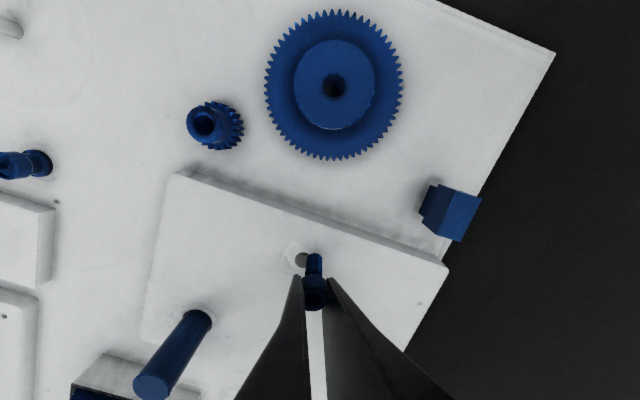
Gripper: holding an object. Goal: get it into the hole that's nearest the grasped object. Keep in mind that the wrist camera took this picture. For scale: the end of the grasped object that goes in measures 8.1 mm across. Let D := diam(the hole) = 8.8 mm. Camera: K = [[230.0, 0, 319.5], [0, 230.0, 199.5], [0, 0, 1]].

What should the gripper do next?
Swing the object's rear end 4.4° toward the viewer, pivoting on its leading end. Shift the object 5.7 mm to the left and 2.4 mm away from the viewer. Then guide it straight in.

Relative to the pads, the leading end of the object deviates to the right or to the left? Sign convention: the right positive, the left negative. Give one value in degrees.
6.0
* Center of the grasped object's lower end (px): (314, 259)
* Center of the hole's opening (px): (303, 260)
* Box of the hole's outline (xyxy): [294, 252, 311, 267]
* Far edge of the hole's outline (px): (302, 267)
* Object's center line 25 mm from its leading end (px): (312, 293)
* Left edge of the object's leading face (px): (306, 258)
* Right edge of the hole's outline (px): (311, 261)
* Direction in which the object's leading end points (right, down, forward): [0.01, -0.33, 0.94]
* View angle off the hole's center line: 29.9°
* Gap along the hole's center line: 1.7 mm
